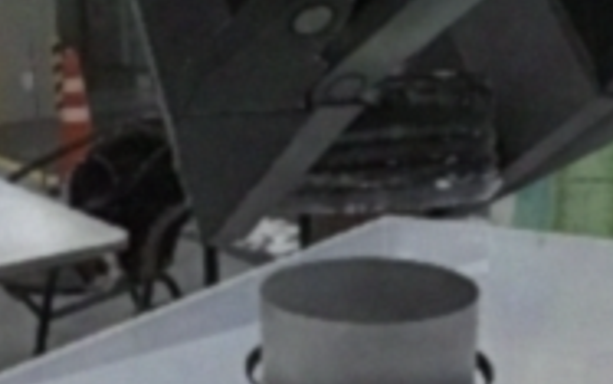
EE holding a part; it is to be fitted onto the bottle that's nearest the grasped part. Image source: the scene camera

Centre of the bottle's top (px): [366, 286]
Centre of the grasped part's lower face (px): [366, 203]
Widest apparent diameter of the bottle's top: 220 px
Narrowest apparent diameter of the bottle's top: 67 px
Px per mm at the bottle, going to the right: 6.5
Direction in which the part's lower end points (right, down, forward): [0.07, 0.99, 0.09]
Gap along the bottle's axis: 13 mm
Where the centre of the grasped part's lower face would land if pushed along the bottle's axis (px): [366, 286]
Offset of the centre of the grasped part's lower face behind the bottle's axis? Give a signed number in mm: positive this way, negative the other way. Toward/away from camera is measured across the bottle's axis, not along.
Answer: 0
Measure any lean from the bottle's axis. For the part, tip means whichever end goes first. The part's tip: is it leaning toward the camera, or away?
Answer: toward
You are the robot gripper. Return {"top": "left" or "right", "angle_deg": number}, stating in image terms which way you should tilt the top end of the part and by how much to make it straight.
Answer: {"top": "right", "angle_deg": 3}
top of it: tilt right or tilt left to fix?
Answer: right
